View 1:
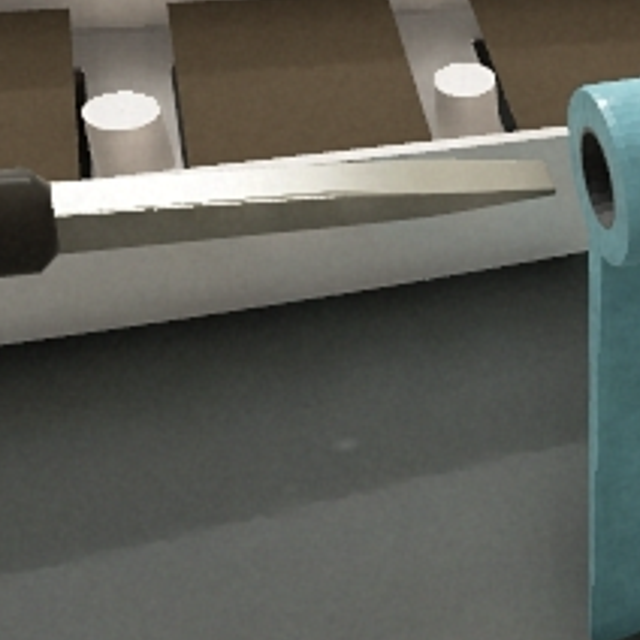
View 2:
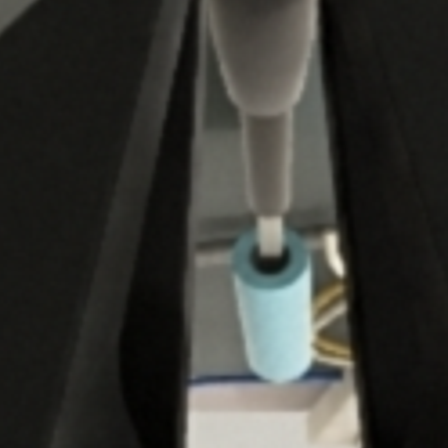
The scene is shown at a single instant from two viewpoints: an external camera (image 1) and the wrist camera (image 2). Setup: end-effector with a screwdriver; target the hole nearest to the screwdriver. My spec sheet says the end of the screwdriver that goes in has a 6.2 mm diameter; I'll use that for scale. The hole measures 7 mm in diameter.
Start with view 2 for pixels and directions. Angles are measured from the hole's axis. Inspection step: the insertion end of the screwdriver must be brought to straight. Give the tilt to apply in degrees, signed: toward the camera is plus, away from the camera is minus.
6°
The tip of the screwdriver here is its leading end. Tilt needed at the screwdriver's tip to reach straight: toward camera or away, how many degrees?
Toward, 6°
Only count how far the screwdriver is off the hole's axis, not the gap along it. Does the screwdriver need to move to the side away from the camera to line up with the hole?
Yes
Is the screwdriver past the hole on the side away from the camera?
No
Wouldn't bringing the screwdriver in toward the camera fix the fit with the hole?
No
